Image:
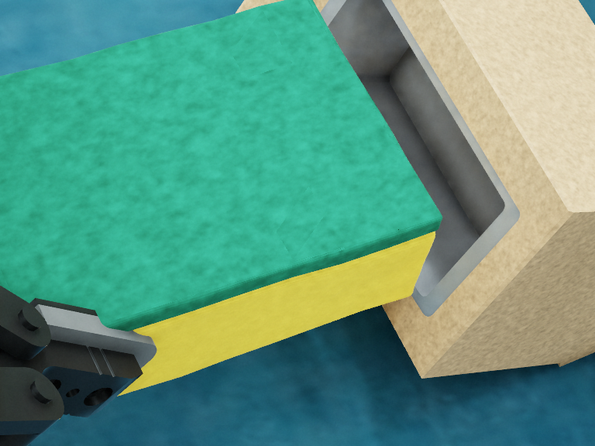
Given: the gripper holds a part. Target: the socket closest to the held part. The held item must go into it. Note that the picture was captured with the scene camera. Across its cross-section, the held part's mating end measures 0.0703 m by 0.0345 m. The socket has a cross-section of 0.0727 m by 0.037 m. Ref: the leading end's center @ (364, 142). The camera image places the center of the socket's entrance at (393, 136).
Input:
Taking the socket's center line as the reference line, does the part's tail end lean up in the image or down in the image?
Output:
Down
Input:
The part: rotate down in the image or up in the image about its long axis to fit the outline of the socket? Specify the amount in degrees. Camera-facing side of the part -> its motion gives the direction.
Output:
0°
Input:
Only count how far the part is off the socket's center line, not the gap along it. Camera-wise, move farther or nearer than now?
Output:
Nearer
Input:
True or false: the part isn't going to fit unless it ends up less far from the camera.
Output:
True
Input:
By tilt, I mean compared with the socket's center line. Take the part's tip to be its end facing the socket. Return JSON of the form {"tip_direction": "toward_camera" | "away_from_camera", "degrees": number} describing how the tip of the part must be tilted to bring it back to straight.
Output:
{"tip_direction": "away_from_camera", "degrees": 17}
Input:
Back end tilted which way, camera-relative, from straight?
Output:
Away from the camera.
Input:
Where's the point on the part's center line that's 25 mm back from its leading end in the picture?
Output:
(269, 171)
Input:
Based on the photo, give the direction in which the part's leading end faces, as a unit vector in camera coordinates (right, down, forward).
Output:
[0.89, -0.28, 0.37]
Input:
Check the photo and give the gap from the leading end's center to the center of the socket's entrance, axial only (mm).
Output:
8.5
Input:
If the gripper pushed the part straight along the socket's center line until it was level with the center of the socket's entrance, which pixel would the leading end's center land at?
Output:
(390, 142)
